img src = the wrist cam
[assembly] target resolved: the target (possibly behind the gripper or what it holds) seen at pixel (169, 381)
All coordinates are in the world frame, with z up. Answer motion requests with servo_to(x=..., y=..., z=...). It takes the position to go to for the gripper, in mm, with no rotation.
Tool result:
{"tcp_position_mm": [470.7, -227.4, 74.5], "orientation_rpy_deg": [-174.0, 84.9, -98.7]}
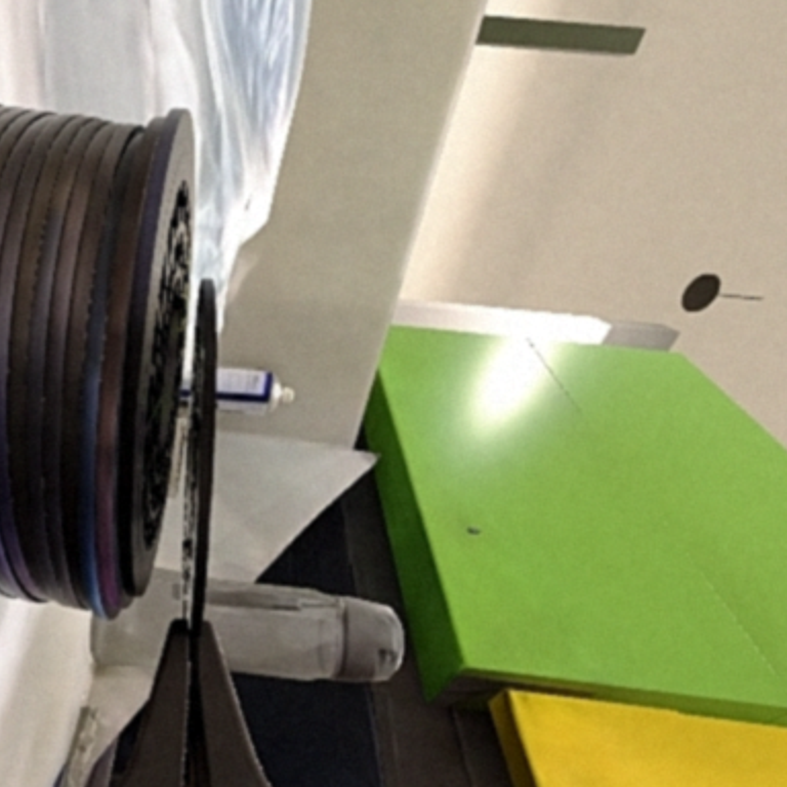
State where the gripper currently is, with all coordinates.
[470.7, -227.4, 74.5]
